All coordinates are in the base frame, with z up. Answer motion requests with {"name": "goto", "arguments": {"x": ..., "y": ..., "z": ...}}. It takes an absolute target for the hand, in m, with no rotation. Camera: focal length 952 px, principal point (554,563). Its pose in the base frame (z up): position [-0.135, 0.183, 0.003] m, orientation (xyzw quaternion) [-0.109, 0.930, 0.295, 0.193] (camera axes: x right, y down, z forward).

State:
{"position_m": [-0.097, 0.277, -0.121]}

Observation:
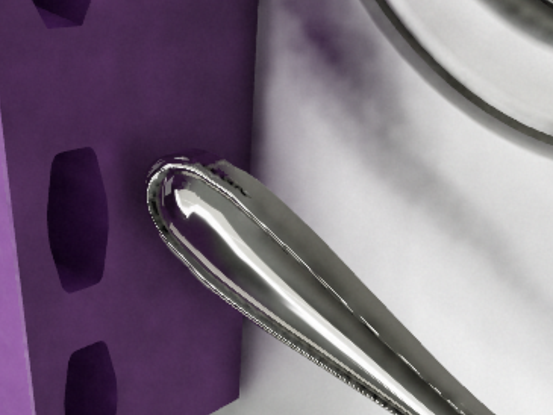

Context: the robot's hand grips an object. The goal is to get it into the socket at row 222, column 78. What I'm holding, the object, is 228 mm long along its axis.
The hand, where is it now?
[-0.097, 0.277, -0.121]
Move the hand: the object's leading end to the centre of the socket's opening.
{"name": "goto", "arguments": {"x": -0.093, "y": 0.283, "z": -0.108}}
